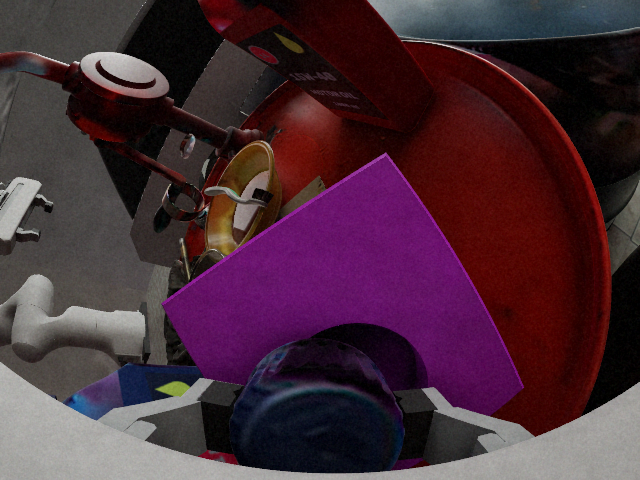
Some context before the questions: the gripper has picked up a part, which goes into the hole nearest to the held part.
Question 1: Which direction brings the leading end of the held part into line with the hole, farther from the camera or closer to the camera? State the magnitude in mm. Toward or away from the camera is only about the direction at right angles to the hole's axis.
4 mm closer

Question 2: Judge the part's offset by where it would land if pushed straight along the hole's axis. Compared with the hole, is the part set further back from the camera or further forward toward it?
Further back

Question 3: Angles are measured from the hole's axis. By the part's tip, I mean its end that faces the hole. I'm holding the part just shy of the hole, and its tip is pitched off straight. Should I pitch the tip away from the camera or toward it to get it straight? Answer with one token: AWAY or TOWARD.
TOWARD

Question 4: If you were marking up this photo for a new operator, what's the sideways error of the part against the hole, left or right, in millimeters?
Left, 13 mm

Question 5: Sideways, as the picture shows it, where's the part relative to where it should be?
Too far left

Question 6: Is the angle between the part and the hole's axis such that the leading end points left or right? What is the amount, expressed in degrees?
5 deg left
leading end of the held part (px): [316, 406]
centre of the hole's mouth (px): [355, 394]
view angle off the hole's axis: 26 deg
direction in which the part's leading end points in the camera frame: [-0.01, 0.16, 0.99]
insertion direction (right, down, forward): [0.07, 0.10, 0.99]
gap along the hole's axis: 3 mm
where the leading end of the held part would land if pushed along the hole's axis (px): [317, 401]
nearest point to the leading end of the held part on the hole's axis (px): [355, 398]
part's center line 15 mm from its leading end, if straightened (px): [312, 429]
